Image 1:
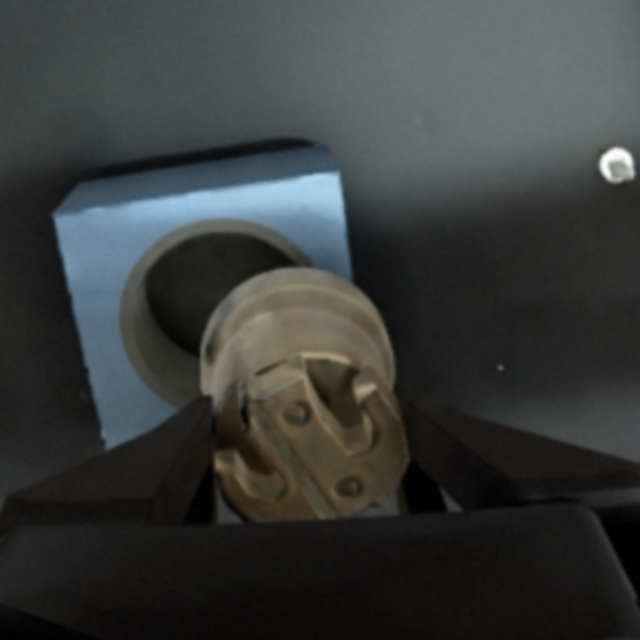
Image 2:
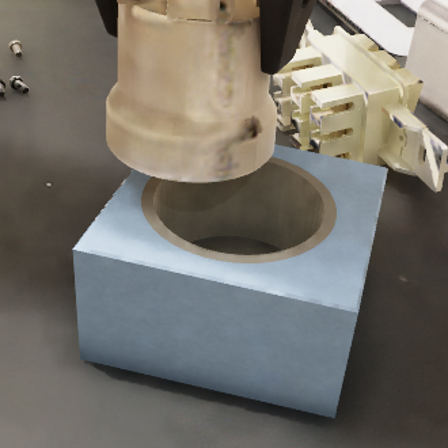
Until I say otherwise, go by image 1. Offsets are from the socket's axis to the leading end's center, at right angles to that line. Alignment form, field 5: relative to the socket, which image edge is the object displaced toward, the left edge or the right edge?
Right edge
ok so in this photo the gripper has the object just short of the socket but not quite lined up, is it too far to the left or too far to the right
too far to the right
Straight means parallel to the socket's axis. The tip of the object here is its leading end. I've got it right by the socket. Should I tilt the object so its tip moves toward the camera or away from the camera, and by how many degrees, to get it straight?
Tip away from the camera, 3°
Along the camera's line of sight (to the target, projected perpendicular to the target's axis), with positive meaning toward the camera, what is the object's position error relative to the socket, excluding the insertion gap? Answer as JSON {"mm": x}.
{"mm": -4}
